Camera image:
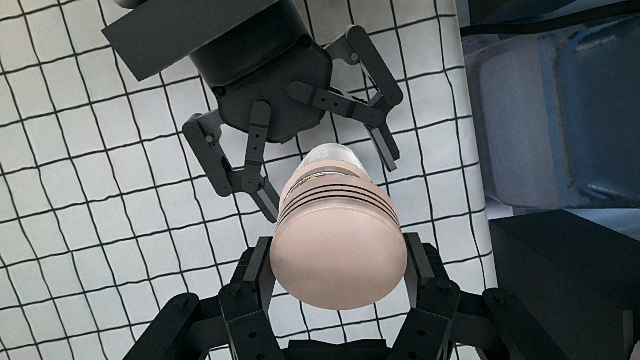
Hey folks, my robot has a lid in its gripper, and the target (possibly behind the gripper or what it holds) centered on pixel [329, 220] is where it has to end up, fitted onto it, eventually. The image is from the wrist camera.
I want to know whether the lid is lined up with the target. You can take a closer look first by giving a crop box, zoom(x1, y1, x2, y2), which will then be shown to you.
zoom(240, 140, 430, 330)
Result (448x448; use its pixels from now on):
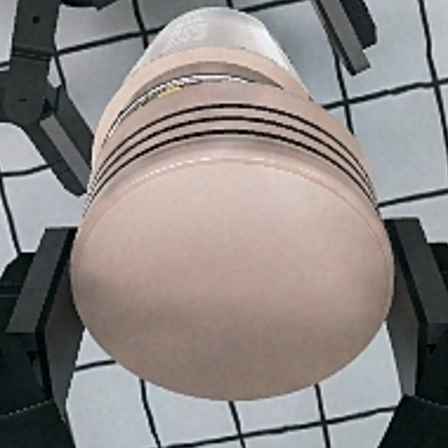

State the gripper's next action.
Swing the lid's rear end 19° closer to the camera, pivoting on its leading end. Shift the lid 5 mm left. Then guide it straight on.

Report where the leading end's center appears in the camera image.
(230, 207)

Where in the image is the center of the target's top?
(210, 188)

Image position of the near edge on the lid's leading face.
(232, 80)

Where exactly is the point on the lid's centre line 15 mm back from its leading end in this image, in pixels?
(230, 250)

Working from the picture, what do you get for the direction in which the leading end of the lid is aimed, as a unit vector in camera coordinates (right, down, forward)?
[0.04, -0.49, 0.87]

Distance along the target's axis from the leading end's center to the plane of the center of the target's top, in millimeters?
13 mm

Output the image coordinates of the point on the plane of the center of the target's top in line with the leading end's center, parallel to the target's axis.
(230, 190)

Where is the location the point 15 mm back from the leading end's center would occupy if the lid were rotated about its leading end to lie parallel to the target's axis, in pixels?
(231, 229)
